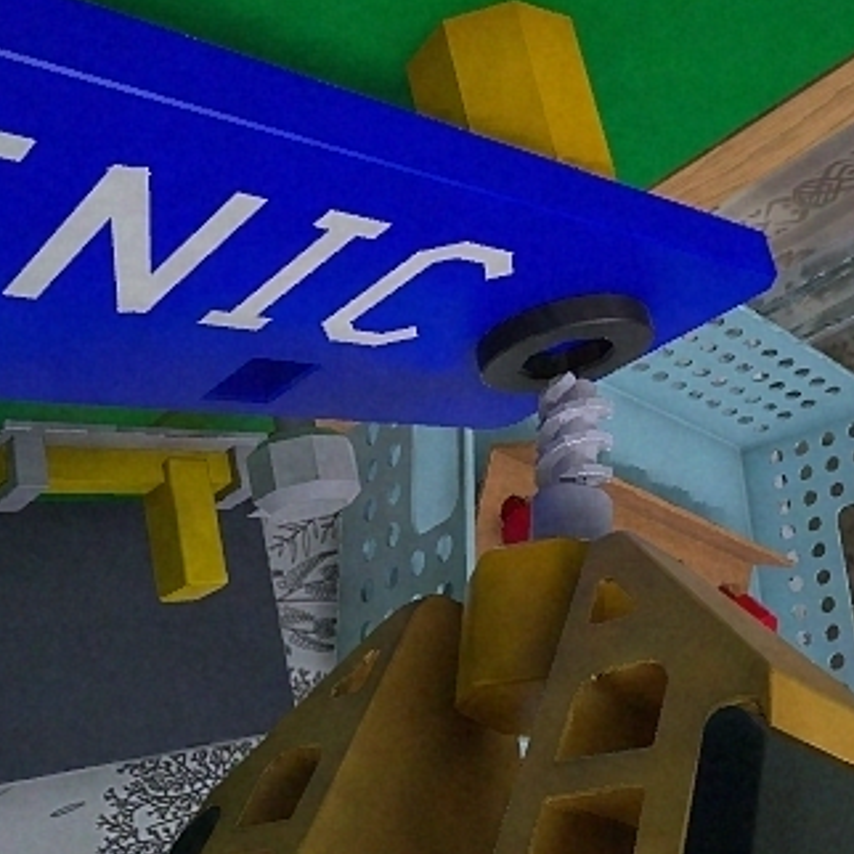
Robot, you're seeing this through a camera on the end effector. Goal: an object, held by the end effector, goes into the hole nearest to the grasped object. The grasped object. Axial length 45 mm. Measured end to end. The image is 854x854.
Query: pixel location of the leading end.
(576, 388)

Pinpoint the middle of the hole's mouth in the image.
(568, 359)

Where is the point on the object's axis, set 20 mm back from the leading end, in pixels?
(571, 520)

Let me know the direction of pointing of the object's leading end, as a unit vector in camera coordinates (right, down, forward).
[0.04, -0.87, 0.50]

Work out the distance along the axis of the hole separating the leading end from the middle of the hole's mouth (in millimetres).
3.3

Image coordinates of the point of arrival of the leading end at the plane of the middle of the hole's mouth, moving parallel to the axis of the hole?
(570, 366)

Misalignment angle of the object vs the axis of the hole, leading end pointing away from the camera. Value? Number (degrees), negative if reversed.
17

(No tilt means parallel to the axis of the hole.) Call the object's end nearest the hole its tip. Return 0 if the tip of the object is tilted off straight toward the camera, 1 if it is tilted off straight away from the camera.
1

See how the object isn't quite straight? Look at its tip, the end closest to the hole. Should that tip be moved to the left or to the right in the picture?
Left

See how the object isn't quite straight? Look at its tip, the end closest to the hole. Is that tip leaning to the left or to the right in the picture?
Right

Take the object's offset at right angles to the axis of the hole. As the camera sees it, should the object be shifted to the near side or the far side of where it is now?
the near side

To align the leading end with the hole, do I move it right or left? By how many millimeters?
0.0 mm
